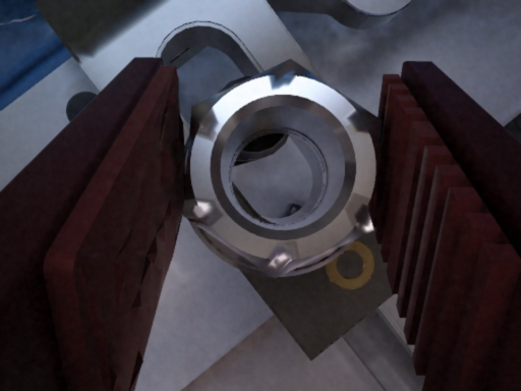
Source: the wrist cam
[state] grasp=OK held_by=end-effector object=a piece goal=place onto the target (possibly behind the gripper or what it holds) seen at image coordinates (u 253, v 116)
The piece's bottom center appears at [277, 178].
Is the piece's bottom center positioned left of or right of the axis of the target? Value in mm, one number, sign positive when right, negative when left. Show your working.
Bottom at [277, 178], target at [253, 116]
Gap along the axis ≈ 4.7 mm
Pushed straight on, it lands at [273, 178]
Its miss has a component of 19.8 px right
Scale that way ≈ 5.7 px/mm
Offset = 19.8 / 5.7 = 3.5 mm
Final answer: 3.5
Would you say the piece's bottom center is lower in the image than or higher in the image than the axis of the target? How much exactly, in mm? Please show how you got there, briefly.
Bottom at [277, 178], target at [253, 116]
Gap along the axis ≈ 4.7 mm
Pushed straight on, it lands at [273, 178]
Its miss has a component of 62.4 px down in the image
Scale that way ≈ 5.75 px/mm
Offset = 62.4 / 5.75 = 10.9 mm
Final answer: lower, 10.9 mm
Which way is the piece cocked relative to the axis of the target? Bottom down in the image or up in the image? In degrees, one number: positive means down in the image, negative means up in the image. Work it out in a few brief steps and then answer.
Bottom at [277, 178]
20 mm back along its center line: [281, 170]
If it were straight, that would be at [299, 179]
The difference has a component of 9.3 px up in the image
At about 7.76 px/mm, that's 9.3 / 7.76 = 1.2 mm
Its tail end leans asin(1.2 / 20) = 3° that way, so its bottom points down in the image
Final answer: 3
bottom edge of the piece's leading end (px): [277, 275]
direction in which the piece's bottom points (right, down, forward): [0.00, 0.03, 1.00]
